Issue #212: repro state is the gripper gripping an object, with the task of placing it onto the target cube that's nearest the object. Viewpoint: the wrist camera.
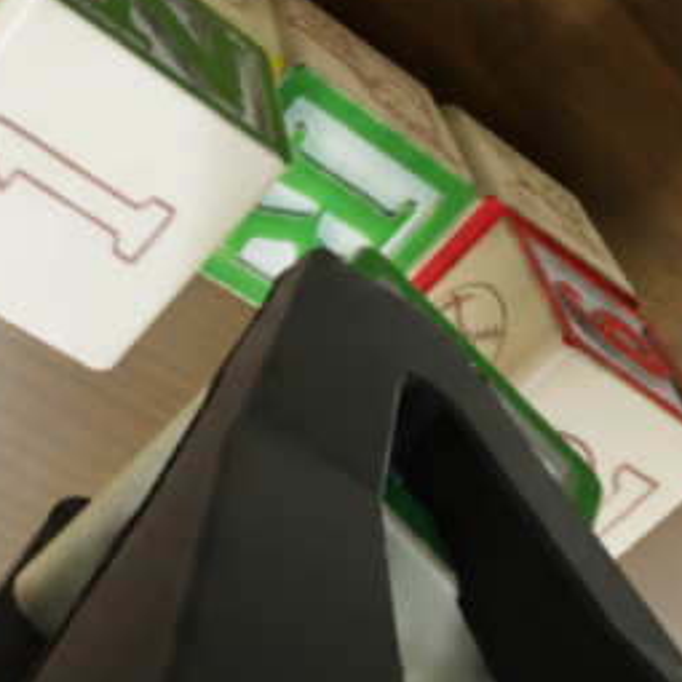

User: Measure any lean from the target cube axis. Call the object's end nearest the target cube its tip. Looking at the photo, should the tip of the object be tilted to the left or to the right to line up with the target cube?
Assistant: To the left.

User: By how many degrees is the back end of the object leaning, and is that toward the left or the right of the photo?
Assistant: 22°, toward the left.

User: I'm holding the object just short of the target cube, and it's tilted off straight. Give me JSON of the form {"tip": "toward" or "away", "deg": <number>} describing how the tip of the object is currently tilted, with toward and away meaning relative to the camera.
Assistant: {"tip": "away", "deg": 20}

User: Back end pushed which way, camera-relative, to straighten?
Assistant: Away from the camera.

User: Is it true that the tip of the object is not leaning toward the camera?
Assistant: Yes

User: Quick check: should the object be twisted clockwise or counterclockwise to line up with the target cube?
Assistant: counterclockwise

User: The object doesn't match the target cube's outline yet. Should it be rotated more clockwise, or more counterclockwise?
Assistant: It should be rotated more counterclockwise.

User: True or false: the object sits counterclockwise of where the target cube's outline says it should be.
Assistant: False.
